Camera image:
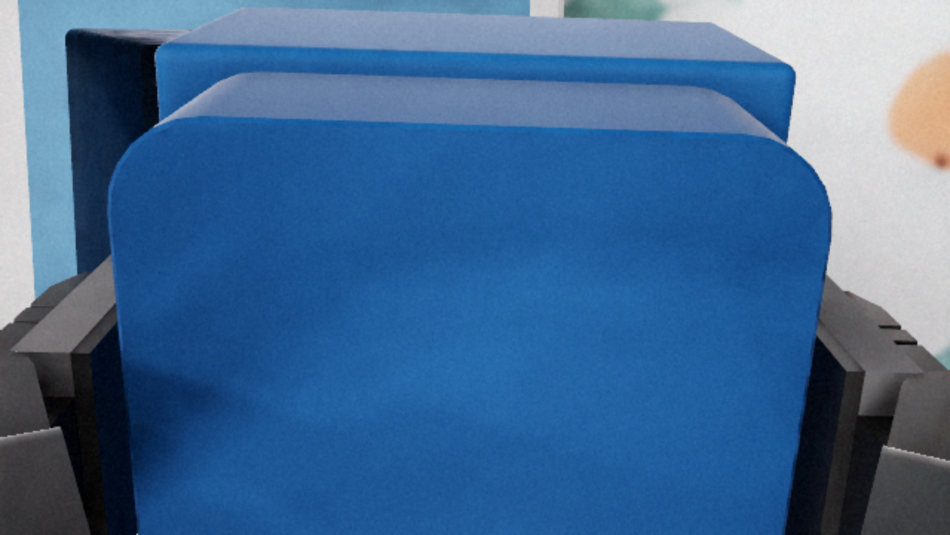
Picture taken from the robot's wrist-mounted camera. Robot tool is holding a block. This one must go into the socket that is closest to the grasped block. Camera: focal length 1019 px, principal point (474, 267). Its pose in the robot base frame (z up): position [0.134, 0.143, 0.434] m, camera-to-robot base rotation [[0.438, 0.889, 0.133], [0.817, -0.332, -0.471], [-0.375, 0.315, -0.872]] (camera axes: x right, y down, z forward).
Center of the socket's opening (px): (278, 238)
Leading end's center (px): (470, 241)
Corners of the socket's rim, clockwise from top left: (64, 28), (484, 31), (480, 437), (85, 433)
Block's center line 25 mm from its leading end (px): (468, 309)
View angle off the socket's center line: 13.1 degrees
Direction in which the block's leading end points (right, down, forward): [0.01, -0.34, 0.94]

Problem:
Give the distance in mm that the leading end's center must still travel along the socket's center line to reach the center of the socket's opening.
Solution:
Unclear from nearly end-on: about 2 to 19 mm. A side view would settle it.
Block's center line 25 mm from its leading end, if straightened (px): (469, 268)
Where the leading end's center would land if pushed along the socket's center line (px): (471, 229)
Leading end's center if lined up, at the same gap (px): (256, 252)

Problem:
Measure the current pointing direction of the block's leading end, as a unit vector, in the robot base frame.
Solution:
[-0.17, -0.32, -0.93]

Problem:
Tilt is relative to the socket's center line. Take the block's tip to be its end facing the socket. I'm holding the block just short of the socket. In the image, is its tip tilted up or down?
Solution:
Up

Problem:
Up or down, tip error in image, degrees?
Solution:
Up 11.3°

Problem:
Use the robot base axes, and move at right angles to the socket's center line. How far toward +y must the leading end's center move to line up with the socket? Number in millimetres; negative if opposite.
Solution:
-25

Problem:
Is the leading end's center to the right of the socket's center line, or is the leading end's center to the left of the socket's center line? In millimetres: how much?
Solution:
30 mm right

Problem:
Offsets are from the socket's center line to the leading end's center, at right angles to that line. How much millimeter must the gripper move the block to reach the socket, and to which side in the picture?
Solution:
30 mm to the left

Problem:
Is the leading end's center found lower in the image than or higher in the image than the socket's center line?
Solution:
Higher

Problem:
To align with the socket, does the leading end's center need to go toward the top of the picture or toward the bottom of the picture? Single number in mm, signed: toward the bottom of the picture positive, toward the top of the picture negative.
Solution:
2

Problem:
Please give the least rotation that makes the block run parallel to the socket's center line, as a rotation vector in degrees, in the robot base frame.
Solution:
[-5, -9, 4]

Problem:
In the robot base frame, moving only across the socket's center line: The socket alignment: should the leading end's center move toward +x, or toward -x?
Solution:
-x

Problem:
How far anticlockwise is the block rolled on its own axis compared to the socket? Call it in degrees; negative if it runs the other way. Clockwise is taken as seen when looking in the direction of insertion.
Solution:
-1.4
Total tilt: 11.3 degrees
